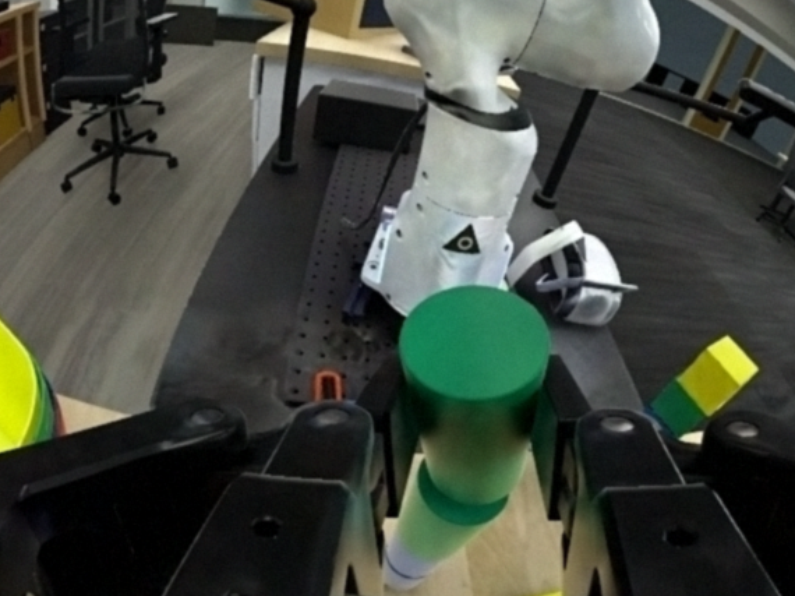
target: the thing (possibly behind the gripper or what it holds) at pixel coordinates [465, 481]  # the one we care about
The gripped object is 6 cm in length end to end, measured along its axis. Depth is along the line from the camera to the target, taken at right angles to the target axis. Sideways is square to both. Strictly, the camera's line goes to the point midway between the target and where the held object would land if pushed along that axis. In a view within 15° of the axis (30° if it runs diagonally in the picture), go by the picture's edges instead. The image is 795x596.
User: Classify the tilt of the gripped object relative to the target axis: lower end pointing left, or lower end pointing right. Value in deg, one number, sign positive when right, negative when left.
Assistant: 12.8
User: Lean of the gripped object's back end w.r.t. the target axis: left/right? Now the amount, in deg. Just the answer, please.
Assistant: left, 12.8 degrees
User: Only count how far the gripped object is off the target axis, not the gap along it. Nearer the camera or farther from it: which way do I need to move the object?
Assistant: Nearer the camera.
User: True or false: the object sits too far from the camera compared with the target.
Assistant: True
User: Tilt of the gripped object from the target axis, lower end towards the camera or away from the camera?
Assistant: away
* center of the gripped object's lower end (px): [475, 460]
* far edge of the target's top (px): [487, 448]
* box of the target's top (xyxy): [418, 440, 510, 525]
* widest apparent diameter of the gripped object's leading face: 97 px
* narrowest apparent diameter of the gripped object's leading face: 85 px
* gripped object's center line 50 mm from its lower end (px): [474, 364]
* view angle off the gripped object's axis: 23.6 degrees
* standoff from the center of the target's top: 6.4 mm
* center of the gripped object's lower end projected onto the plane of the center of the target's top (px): [470, 468]
